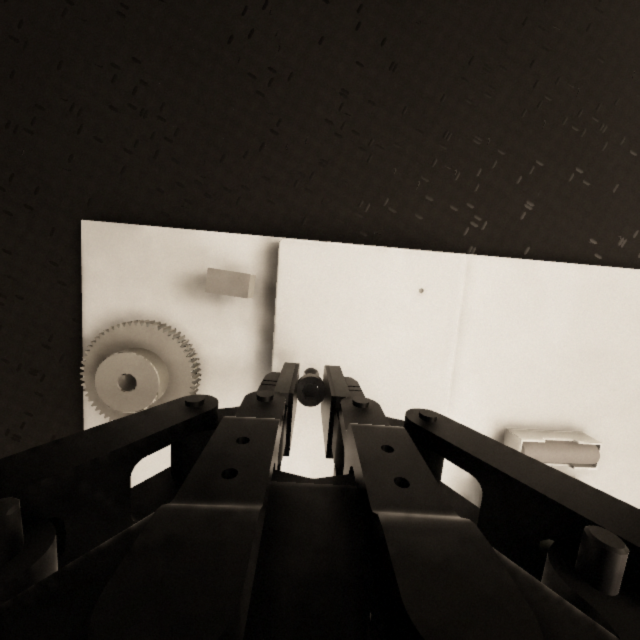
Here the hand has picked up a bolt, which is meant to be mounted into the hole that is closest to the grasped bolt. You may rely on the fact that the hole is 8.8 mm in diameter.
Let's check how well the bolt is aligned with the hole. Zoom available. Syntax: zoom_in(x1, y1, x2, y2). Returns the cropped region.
zoom_in(250, 320, 350, 420)
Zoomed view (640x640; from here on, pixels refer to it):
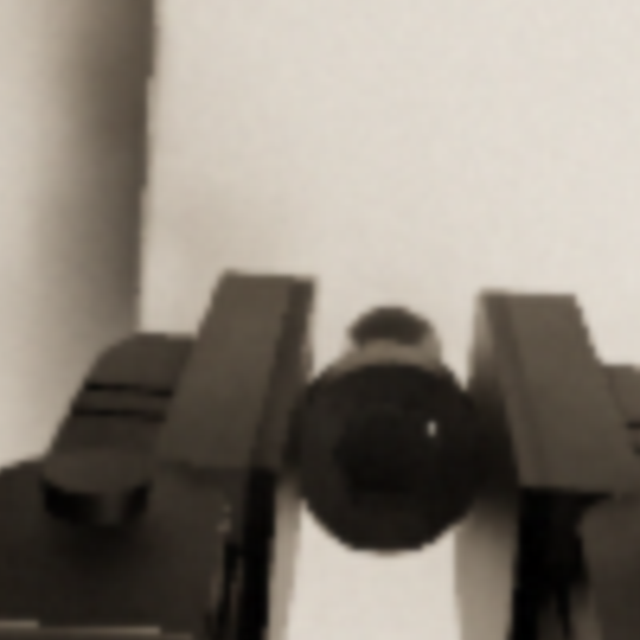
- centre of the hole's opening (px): (390, 356)
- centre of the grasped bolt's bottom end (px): (379, 390)
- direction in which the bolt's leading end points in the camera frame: [-0.06, 0.06, 1.00]
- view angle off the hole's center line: 18 deg
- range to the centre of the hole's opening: 16.3 cm
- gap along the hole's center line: 13.6 mm
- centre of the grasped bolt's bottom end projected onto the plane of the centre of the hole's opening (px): (377, 340)
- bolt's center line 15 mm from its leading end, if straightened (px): (383, 457)

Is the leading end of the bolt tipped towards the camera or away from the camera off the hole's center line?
away

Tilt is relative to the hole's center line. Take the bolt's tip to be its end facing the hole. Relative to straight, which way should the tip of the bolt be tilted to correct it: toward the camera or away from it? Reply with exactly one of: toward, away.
toward

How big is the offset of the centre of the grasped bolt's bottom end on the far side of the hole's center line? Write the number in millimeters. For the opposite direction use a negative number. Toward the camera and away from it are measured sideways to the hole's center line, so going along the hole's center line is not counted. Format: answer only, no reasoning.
-1.5
